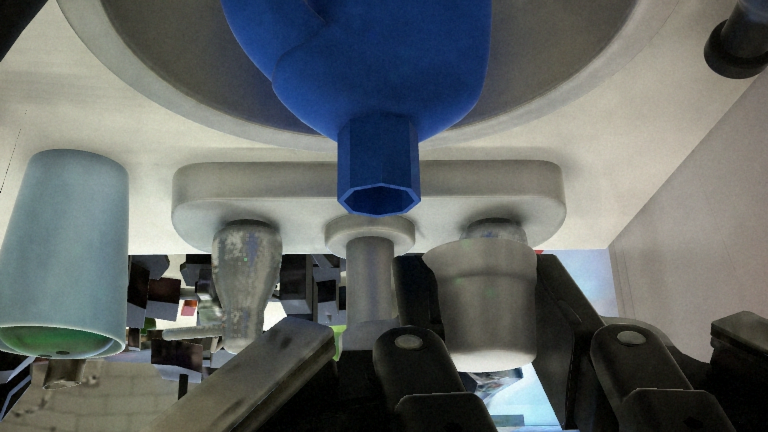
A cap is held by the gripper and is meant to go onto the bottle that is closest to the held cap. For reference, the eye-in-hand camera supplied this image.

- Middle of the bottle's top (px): [379, 201]
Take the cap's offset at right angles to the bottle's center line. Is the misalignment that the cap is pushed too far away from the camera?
No
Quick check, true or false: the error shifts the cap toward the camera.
True
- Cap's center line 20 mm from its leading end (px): [484, 348]
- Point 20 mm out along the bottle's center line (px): [381, 279]
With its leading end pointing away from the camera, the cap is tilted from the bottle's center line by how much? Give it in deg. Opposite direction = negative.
0
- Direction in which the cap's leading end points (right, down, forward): [-0.02, -0.91, 0.41]
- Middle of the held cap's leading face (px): [477, 258]
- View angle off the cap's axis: 70°
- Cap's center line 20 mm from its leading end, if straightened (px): [484, 348]
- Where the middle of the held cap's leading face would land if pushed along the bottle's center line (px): [471, 179]
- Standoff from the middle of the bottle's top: 19 mm
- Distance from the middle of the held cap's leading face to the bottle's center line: 24 mm
